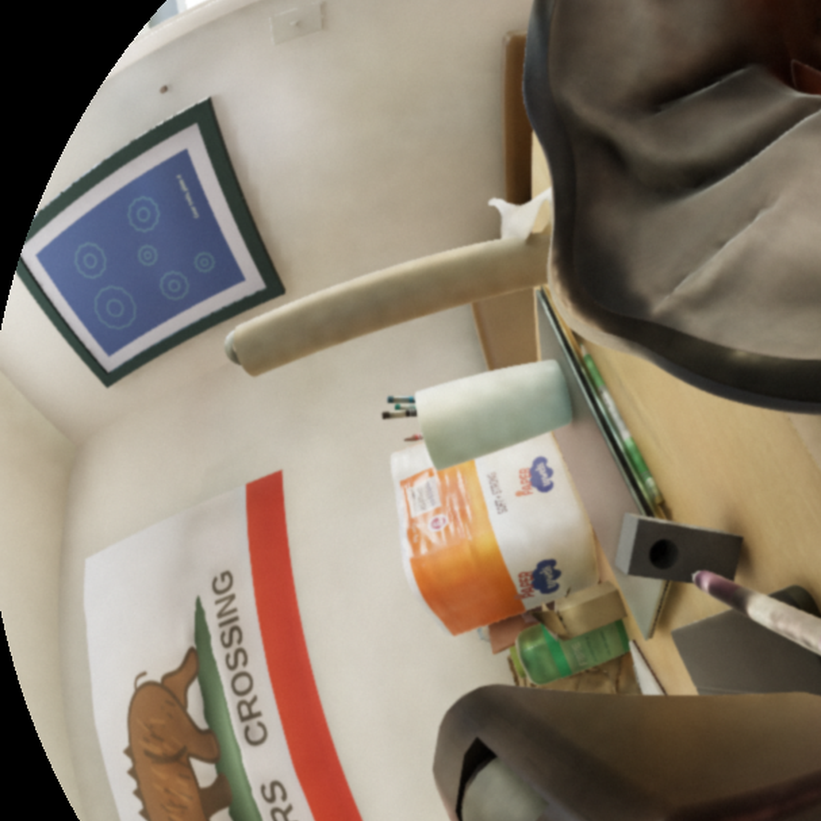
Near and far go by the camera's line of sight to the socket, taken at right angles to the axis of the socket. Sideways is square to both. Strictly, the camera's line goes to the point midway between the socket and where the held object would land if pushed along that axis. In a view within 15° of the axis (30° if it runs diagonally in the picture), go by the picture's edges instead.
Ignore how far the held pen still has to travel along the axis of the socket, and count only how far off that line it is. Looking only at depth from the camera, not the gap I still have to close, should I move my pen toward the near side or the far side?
Toward the near side.

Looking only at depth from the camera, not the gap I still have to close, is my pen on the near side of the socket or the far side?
It's on the far side.

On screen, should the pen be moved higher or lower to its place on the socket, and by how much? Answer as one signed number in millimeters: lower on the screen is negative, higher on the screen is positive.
+1.7 mm

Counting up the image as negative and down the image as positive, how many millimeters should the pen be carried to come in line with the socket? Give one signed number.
-1.7 mm

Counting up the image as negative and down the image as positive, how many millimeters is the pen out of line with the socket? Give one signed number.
+1.7 mm
